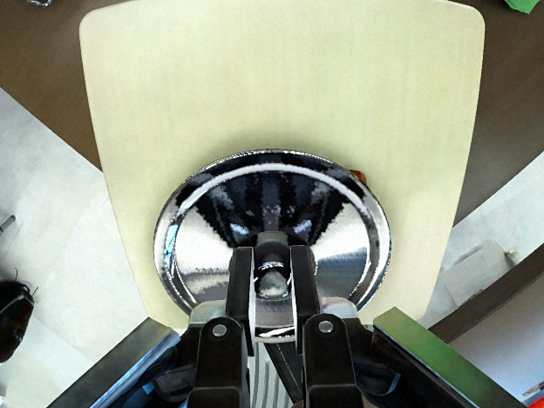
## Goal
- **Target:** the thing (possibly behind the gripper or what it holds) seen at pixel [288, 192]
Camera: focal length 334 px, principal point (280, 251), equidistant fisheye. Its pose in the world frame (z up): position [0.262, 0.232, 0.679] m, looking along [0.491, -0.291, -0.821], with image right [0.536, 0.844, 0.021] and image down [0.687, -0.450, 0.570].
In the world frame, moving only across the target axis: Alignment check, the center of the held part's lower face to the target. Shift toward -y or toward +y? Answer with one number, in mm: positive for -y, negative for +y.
-22.2
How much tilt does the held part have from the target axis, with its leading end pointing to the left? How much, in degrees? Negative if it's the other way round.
1
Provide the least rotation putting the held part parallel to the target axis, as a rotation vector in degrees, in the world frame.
[0, -2, 0]
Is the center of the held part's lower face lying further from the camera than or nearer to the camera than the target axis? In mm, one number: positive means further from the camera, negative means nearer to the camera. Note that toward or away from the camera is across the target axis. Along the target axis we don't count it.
27.1
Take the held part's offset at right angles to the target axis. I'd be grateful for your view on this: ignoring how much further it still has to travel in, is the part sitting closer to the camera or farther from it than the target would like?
farther
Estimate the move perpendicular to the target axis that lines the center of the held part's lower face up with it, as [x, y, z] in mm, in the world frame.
[-18.1, 22.2, 0.0]
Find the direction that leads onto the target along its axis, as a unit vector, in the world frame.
[0.00, 0.00, -1.00]
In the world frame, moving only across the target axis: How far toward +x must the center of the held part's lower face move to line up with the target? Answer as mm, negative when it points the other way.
-18.1
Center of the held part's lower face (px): (265, 258)
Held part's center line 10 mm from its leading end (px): (265, 273)
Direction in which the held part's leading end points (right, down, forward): [-0.04, -0.59, 0.81]
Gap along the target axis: 4.4 mm
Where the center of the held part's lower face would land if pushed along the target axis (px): (265, 251)
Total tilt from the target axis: 2°
